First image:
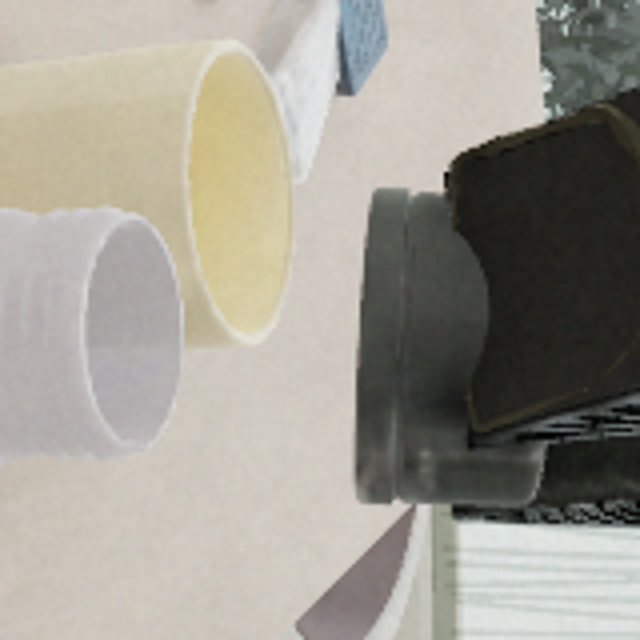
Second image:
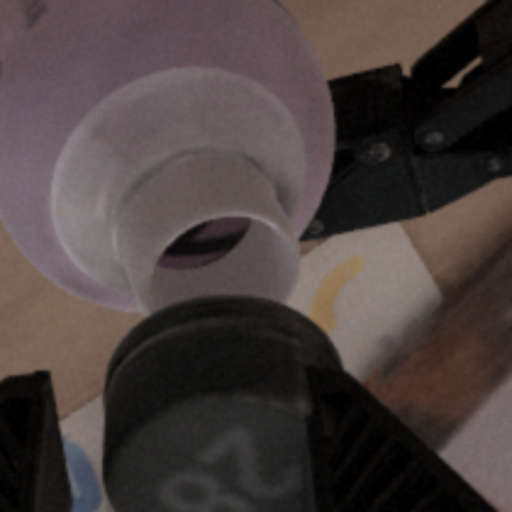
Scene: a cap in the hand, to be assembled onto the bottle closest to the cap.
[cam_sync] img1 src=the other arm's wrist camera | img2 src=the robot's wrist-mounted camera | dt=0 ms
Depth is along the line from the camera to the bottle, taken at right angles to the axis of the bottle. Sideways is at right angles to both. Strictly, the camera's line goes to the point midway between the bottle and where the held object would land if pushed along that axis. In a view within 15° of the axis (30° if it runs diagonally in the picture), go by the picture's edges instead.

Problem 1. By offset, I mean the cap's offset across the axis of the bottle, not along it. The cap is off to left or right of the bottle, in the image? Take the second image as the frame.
Left
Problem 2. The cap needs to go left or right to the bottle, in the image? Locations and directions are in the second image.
Right
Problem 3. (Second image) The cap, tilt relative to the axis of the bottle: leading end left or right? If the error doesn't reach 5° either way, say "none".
Right
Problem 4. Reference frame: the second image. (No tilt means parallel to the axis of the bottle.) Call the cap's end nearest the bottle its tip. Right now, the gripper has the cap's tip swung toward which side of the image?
Right
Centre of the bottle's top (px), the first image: x=136, y=333
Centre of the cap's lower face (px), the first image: x=366, y=345
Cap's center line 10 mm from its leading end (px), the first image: x=469, y=350
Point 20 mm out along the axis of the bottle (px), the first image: x=328, y=331
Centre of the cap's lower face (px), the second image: x=224, y=387
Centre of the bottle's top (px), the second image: x=222, y=280
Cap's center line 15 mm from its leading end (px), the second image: x=228, y=473
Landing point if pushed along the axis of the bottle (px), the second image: x=183, y=290
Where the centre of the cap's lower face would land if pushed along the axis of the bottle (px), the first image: x=160, y=347
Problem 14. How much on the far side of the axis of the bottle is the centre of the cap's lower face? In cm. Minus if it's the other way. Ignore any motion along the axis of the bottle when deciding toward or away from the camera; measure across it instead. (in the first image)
0.56
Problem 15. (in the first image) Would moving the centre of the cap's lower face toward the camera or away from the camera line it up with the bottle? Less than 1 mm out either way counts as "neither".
Toward
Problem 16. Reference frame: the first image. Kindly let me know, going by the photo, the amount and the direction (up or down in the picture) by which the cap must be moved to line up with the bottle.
Up, 1.4 mm
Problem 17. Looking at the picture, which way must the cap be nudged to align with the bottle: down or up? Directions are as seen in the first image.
Up
